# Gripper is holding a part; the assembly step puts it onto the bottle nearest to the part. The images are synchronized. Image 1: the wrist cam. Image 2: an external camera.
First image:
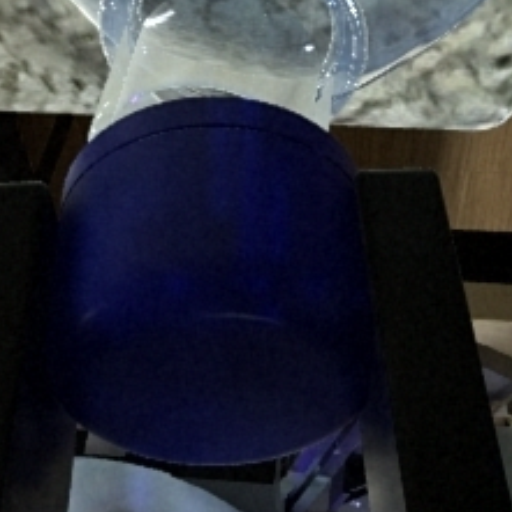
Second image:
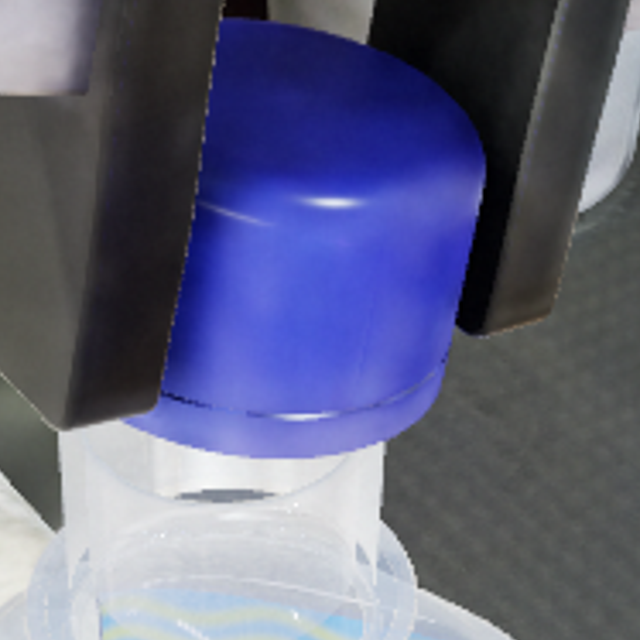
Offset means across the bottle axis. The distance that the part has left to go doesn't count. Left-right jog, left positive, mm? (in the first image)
2.0 mm
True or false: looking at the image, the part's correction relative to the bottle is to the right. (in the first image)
False
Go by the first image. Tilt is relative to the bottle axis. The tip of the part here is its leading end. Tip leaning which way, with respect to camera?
Away from the camera.
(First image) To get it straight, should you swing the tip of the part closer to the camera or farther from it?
closer
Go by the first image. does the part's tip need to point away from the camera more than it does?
no
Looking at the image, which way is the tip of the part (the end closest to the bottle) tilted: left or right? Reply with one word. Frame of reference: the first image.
left
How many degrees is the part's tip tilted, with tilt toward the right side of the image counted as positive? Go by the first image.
-9°
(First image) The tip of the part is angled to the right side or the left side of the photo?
It is angled to the left side.
